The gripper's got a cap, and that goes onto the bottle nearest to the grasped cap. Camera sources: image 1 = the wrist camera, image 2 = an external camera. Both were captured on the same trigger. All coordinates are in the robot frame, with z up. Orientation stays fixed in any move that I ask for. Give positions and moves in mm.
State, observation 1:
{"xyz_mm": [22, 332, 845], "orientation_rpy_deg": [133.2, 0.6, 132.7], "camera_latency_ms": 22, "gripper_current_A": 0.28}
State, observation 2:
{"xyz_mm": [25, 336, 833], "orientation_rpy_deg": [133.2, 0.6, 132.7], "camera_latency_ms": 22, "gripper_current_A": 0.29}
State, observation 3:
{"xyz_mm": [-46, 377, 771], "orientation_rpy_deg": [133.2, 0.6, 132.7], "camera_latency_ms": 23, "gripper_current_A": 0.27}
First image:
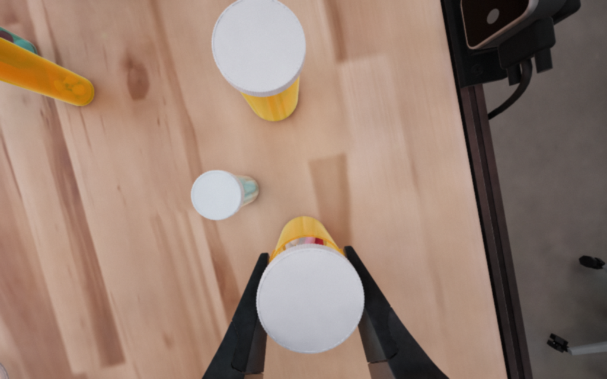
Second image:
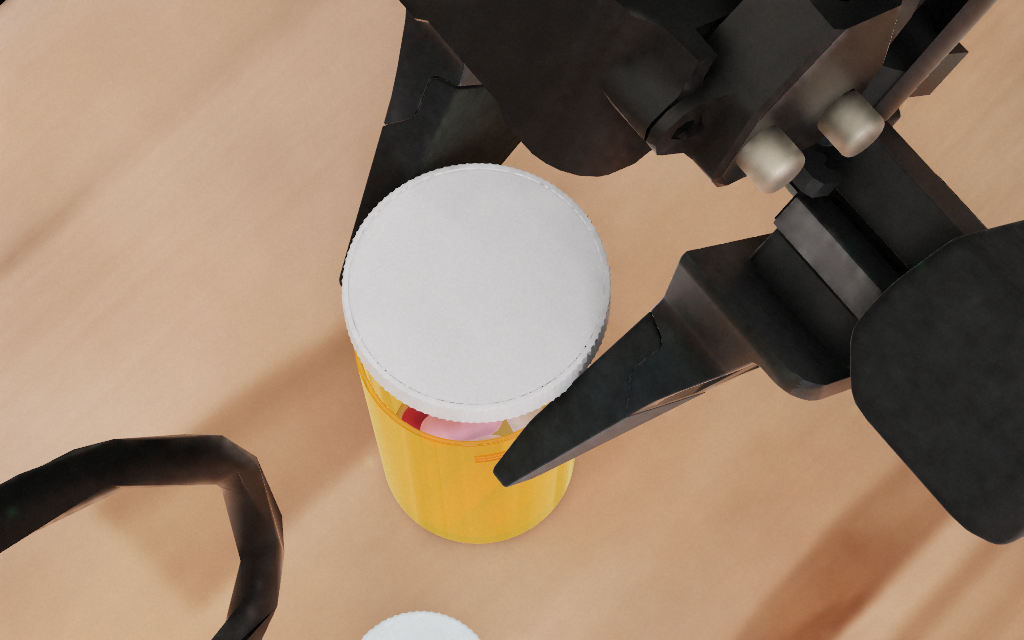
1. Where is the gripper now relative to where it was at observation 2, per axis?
[-71, 41, -62]
